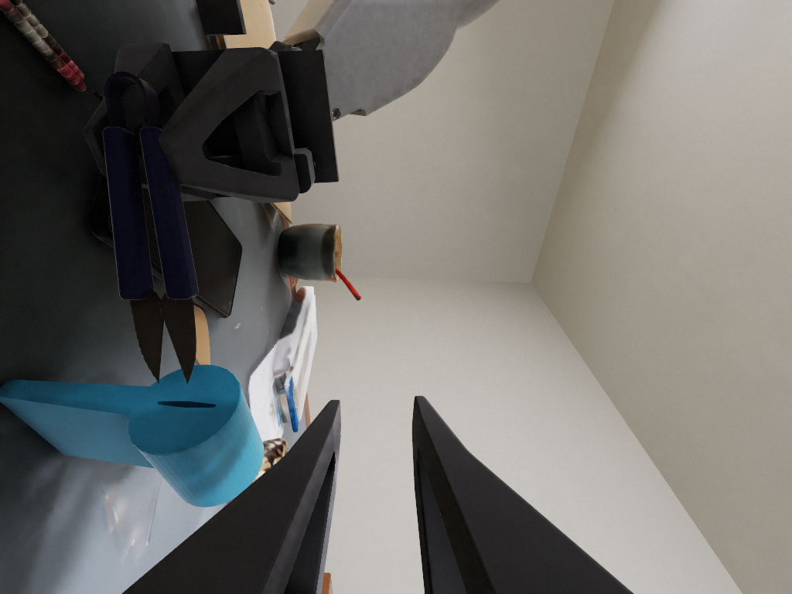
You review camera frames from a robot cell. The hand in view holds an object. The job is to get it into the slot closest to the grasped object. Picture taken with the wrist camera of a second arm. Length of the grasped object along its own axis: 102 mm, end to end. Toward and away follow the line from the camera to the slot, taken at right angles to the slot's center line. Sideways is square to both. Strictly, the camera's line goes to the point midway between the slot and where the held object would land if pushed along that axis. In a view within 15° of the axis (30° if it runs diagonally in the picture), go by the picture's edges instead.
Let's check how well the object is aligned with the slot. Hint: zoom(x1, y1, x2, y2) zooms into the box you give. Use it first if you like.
zoom(0, 200, 280, 480)
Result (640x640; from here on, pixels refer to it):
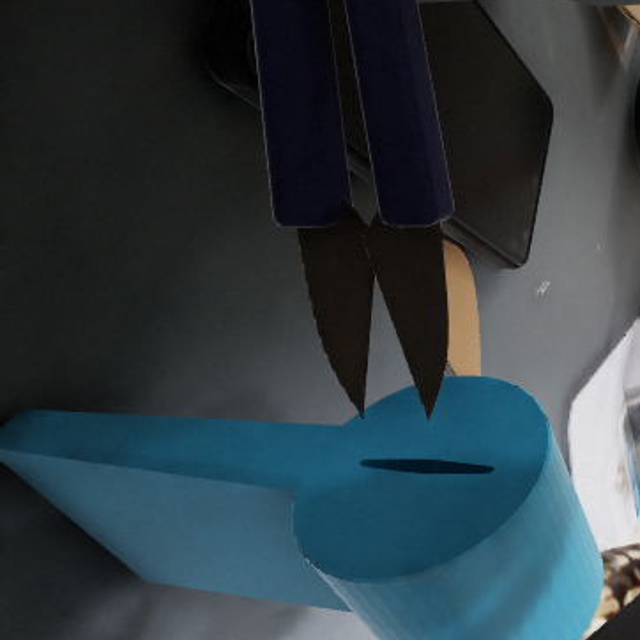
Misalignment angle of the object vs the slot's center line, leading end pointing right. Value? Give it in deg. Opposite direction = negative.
-18
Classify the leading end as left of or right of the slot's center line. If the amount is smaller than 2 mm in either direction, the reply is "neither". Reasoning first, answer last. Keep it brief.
Leading end at [395, 420], slot at [426, 466]
Gap along the axis ≈ 14.3 mm
Pushed straight in, it lands at [425, 469]
Its miss has a component of 2.5 px left
Scale that way ≈ 6.99 px/mm
Offset = 2.5 / 6.99 = 0.4 mm
=> neither
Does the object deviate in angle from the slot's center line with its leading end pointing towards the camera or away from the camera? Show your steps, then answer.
If it were straight, the object would be seen about 44° from end-on
It's seen about 69° from end-on
Its rear end leans 69 - 44 = 25° away from the camera, so its leading end points towards the camera
=> towards
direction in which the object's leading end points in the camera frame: [0.01, 0.98, 0.20]
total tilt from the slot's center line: 30°
